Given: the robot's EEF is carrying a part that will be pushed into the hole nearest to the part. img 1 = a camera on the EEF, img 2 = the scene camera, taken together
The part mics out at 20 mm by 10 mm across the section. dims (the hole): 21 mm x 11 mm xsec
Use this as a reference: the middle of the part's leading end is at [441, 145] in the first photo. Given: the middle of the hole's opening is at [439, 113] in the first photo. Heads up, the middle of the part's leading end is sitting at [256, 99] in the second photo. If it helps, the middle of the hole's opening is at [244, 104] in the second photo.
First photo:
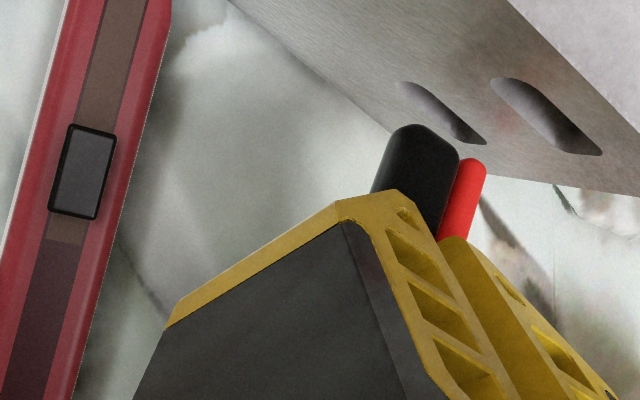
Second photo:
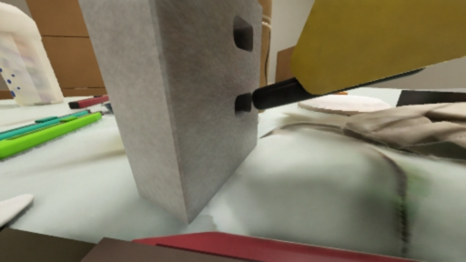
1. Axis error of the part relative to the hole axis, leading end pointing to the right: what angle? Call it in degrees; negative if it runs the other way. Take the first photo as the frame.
-12
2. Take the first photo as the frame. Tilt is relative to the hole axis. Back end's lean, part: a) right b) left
a
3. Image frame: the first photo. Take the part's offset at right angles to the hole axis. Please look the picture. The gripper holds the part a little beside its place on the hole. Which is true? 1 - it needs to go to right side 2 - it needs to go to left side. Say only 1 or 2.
2
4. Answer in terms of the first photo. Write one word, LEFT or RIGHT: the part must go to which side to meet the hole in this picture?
LEFT
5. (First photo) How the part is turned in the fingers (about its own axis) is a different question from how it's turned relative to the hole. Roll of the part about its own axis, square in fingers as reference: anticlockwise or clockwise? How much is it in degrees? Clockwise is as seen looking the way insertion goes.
anticlockwise, 5°
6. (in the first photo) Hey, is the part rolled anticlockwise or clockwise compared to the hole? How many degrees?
0°
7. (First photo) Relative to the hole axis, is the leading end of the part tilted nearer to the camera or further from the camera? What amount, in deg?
further, 13°
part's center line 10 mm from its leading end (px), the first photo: [426, 190]
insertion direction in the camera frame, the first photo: [0.54, -0.84, 0.13]
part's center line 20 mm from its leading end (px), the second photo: [300, 87]
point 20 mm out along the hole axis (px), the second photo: [285, 108]
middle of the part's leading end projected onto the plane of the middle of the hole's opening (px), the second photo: [246, 99]
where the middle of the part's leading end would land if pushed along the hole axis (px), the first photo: [456, 122]
